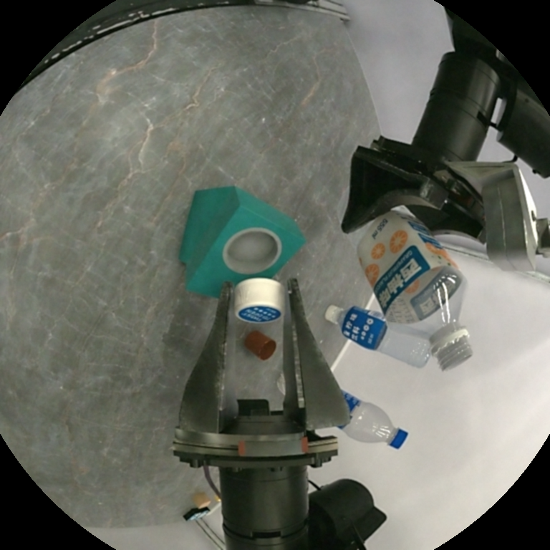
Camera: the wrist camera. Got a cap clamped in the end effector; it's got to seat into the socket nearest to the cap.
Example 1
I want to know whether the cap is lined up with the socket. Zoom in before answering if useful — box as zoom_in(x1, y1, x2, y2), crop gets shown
zoom_in(210, 220, 330, 340)
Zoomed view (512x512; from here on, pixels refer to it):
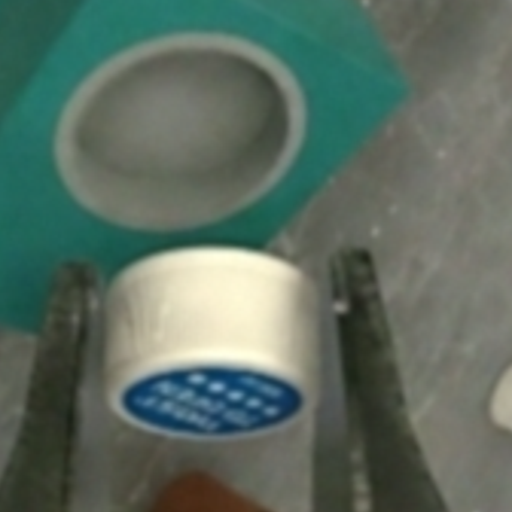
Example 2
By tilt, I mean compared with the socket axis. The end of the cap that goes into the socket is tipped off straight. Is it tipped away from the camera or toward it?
toward
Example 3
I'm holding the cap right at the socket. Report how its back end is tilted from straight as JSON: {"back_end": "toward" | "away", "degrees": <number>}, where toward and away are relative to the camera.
{"back_end": "away", "degrees": 9}
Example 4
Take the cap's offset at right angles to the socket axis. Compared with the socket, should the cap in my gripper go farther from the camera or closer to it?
It should go closer to the camera.
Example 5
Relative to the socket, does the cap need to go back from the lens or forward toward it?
Forward toward the lens, 11.7 mm.
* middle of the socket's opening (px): [182, 139]
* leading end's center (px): [212, 303]
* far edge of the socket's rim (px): [202, 214]
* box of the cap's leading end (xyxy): [106, 247, 318, 349]
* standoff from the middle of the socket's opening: 22.6 mm
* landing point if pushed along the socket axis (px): [183, 196]
